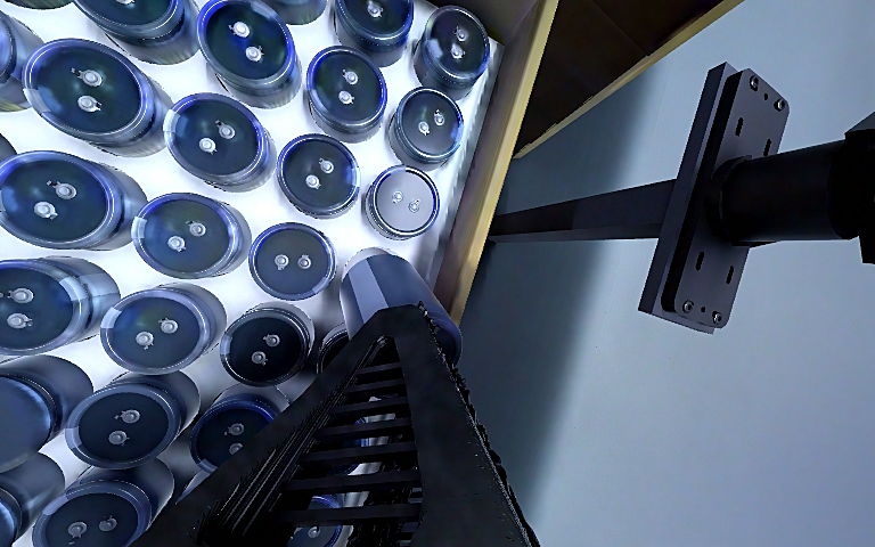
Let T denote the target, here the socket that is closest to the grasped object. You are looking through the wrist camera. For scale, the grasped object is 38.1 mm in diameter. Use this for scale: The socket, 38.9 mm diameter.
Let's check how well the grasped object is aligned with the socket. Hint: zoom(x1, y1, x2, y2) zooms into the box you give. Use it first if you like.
zoom(290, 220, 450, 380)
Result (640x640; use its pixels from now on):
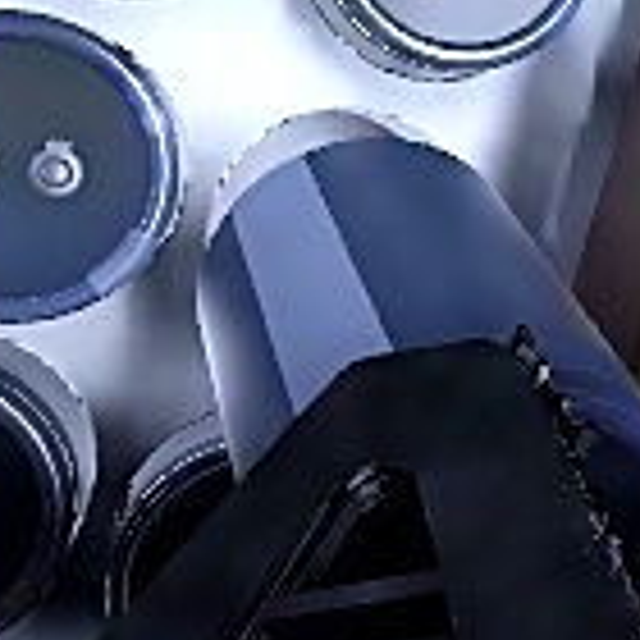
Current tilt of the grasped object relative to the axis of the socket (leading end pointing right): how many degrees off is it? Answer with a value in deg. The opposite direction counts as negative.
-7
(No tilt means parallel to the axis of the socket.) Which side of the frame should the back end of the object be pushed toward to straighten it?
Left
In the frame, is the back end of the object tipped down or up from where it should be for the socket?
down
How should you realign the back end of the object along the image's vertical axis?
Tilt it up
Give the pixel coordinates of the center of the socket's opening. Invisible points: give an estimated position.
(348, 242)
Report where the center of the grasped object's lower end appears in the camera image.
(361, 278)
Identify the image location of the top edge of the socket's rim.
(345, 107)
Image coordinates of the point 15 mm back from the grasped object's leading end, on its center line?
(394, 347)
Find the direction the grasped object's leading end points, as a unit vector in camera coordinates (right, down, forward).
[-0.39, -0.46, 0.80]
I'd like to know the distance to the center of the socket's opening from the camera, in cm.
17.6 cm
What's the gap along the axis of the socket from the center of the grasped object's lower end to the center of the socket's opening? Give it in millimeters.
Can't tell exactly when looking along the axis: roughly 30 to 49 mm. A look from the side would help.
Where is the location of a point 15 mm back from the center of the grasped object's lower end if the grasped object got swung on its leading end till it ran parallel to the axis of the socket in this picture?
(378, 297)
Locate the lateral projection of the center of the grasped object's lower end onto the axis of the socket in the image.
(378, 272)
